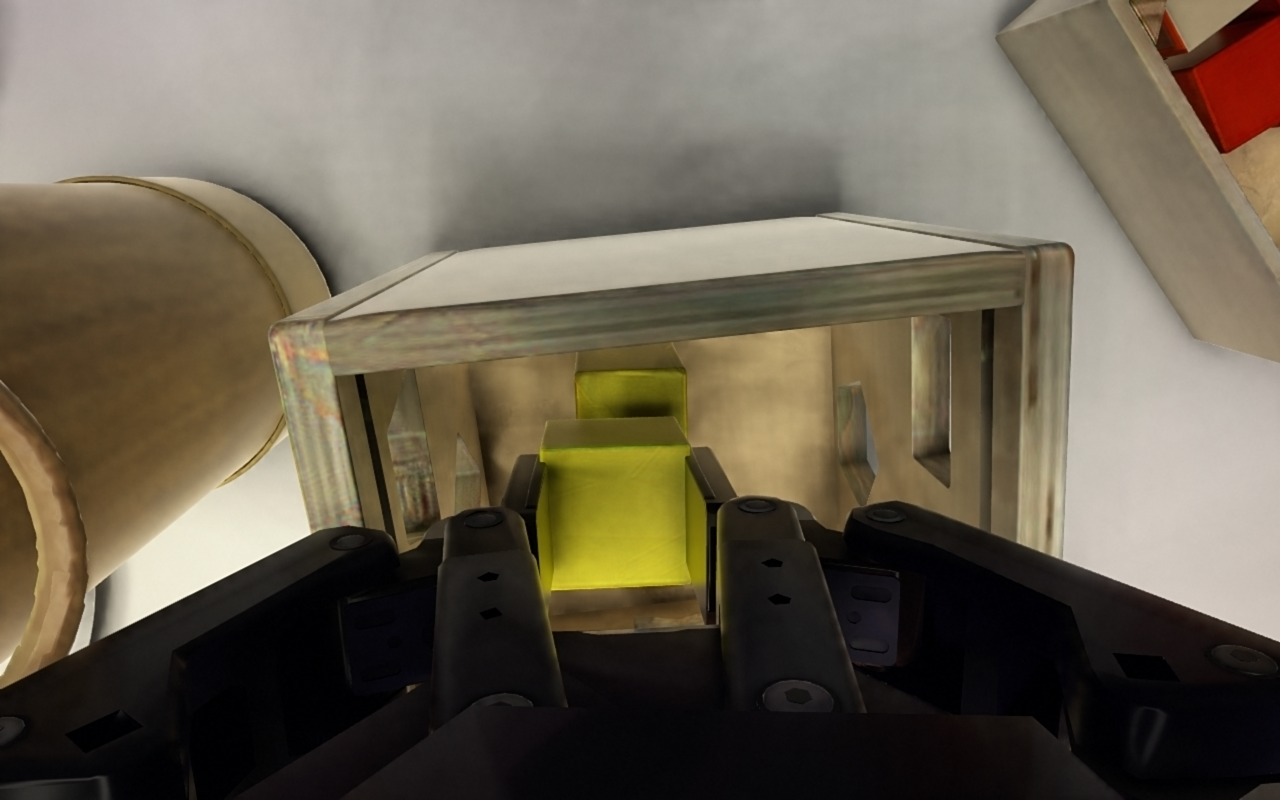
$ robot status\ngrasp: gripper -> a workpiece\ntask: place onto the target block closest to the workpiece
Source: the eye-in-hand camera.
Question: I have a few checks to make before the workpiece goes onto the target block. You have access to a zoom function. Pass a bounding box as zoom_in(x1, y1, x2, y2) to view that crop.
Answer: zoom_in(360, 330, 650, 620)
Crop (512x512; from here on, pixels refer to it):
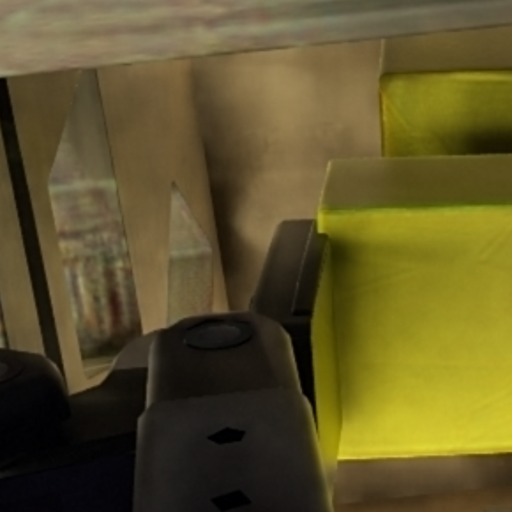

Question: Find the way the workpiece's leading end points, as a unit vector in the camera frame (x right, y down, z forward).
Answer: [-0.07, -0.18, 0.98]

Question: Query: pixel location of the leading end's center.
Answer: (445, 263)

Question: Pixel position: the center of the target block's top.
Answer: (481, 166)

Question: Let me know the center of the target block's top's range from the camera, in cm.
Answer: 21.6 cm

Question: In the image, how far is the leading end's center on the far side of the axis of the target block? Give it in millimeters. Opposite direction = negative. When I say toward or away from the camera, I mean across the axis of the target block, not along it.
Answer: 4.2

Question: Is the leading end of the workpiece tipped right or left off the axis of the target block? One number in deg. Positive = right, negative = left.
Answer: -1

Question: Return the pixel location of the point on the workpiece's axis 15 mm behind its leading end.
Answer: (449, 298)

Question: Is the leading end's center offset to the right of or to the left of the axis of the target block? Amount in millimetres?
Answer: left, 6.2 mm

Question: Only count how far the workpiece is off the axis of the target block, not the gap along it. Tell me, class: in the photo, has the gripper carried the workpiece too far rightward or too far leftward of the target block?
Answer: It has carried it too far leftward.

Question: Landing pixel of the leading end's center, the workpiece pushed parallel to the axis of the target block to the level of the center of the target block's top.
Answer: (441, 197)

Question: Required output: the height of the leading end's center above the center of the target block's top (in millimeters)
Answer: 28.1 mm

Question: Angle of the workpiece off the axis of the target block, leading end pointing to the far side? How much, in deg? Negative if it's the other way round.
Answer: 4

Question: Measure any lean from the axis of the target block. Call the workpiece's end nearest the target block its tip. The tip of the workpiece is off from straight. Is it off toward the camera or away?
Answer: away
